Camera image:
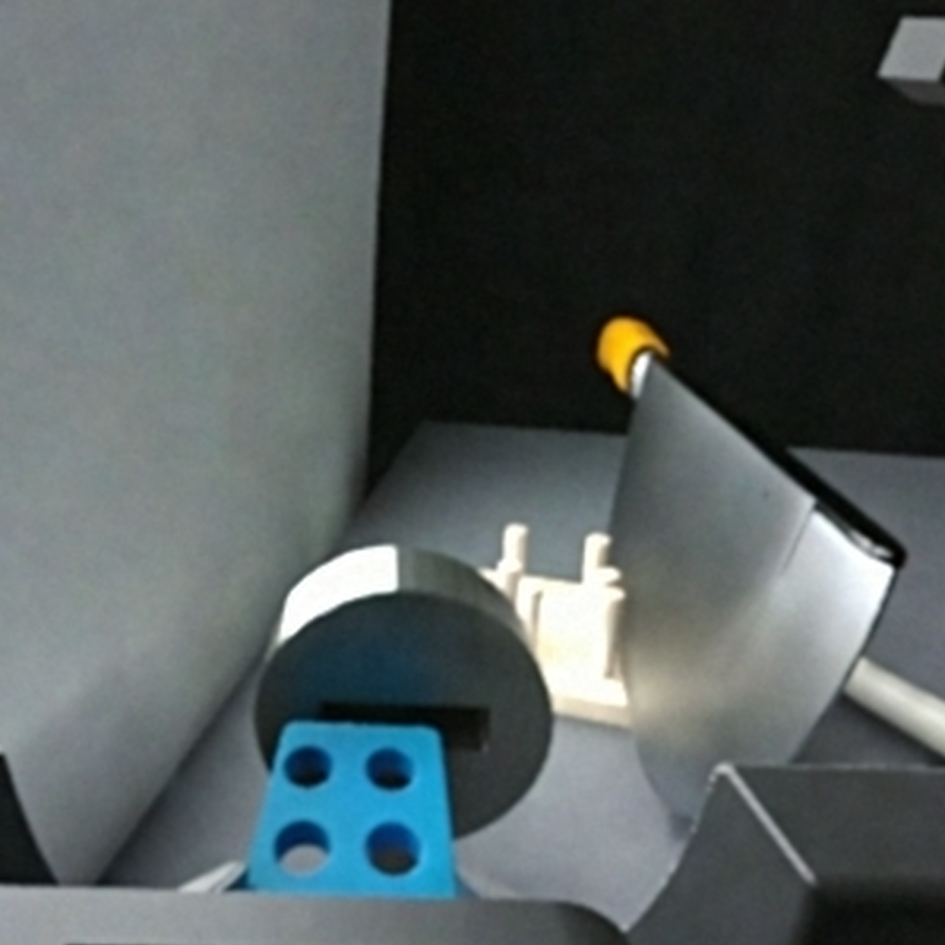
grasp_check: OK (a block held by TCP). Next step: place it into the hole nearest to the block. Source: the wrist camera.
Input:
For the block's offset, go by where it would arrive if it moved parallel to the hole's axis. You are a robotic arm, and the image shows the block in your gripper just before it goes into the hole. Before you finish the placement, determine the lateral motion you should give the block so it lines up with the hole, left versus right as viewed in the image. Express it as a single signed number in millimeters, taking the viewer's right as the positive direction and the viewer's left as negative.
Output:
+11 mm

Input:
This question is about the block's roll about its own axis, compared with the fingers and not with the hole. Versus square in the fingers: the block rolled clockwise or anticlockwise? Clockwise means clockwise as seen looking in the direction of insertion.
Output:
Anticlockwise

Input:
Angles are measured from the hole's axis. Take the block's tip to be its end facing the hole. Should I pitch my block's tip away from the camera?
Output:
Yes.

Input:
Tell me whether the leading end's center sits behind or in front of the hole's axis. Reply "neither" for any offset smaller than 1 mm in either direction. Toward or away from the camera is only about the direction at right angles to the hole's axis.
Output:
neither
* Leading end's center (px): (361, 735)
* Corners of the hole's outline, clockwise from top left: (316, 701), (490, 707), (487, 751), (316, 745)
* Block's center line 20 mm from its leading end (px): (357, 805)
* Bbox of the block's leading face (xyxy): [287, 721, 435, 750]
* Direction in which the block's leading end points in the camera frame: [0.06, -0.42, 0.90]
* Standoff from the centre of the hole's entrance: 4 mm
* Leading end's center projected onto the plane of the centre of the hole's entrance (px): (361, 724)
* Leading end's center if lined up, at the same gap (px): (402, 738)
